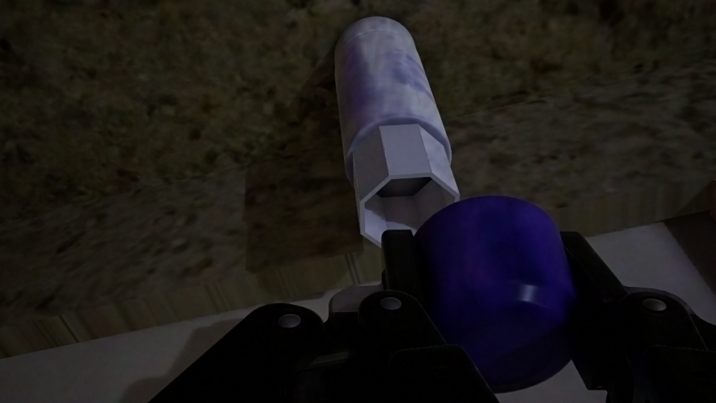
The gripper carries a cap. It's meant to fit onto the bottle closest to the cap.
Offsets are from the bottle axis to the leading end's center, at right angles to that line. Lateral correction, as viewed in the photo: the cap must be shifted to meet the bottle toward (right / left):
Left

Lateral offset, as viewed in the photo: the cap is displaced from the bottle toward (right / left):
Right

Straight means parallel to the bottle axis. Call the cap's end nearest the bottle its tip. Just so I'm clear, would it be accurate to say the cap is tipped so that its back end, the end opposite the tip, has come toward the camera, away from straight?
No

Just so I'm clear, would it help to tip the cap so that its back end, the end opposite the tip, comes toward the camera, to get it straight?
Yes

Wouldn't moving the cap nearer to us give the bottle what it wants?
No

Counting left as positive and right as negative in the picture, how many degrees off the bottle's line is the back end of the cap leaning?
5°

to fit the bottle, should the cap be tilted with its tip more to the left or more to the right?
left
